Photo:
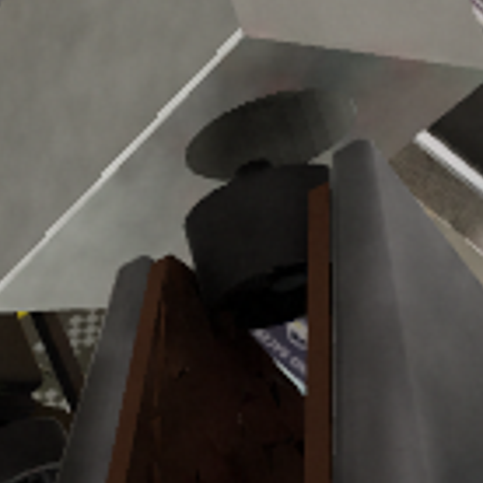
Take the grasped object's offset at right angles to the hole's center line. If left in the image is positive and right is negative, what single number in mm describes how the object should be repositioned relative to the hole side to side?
-2.7 mm

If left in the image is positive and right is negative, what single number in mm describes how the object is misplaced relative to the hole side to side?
+2.7 mm

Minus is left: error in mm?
-2.7 mm
